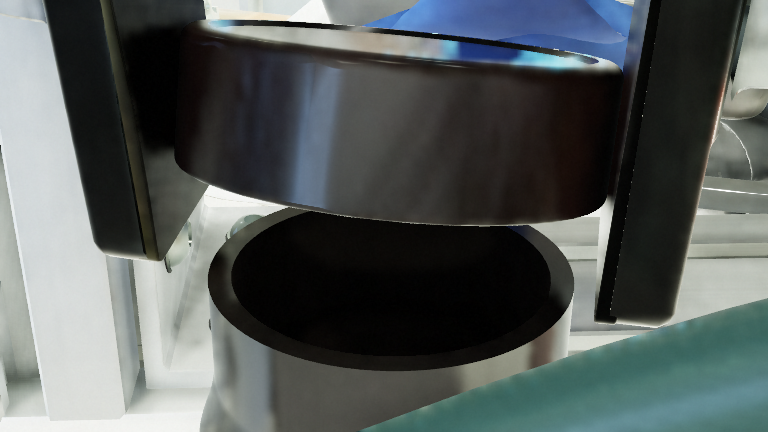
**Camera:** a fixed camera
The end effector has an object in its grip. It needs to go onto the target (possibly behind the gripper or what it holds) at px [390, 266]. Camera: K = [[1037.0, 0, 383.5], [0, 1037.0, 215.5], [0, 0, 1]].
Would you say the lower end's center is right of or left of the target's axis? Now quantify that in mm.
0.1 mm left
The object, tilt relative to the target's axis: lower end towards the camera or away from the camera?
towards
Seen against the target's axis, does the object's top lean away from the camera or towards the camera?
away
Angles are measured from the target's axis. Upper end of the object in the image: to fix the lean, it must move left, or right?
left
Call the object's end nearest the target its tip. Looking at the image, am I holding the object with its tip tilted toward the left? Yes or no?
Yes
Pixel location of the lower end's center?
[390, 173]
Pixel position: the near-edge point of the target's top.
[390, 370]
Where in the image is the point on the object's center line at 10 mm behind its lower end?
[399, 79]
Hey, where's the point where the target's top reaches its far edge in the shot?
[391, 191]
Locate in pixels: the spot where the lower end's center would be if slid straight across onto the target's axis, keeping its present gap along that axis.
[391, 173]
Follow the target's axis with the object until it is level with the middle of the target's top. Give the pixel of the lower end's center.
[390, 266]
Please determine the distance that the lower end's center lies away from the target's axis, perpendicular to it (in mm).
0.1
